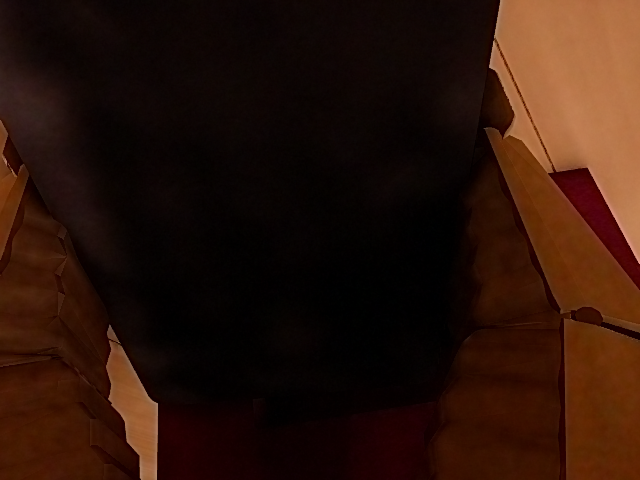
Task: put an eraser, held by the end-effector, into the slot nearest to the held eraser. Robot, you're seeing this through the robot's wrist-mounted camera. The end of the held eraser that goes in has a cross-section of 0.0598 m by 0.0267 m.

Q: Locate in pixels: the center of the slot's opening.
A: [380, 346]
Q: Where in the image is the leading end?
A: [293, 344]
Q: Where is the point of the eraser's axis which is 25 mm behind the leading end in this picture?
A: [281, 267]
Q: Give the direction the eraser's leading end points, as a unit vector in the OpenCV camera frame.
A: [0.07, 0.71, 0.70]
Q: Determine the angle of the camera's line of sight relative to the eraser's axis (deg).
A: 36
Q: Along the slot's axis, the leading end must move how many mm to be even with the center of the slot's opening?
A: 16 mm
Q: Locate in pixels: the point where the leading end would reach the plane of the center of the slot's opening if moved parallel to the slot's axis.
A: [299, 374]
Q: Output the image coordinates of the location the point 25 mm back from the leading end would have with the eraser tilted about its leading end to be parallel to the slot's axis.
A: [280, 284]
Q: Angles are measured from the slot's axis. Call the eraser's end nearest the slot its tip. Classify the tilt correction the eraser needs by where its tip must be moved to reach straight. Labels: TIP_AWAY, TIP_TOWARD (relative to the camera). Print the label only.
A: TIP_AWAY
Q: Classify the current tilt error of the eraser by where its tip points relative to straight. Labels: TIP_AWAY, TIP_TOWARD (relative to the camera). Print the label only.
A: TIP_TOWARD
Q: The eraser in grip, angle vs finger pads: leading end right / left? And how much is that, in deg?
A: 1° right
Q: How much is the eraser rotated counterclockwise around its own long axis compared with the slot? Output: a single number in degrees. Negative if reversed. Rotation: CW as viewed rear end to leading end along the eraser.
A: -4
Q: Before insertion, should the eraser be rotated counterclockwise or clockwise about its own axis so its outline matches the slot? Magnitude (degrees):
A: 4° counterclockwise
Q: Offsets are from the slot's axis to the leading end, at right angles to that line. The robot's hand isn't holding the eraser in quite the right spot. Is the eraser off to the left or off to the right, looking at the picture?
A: It's off to the left.
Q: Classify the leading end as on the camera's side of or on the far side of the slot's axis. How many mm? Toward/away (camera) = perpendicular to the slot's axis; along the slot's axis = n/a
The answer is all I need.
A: 6 mm to the camera's side
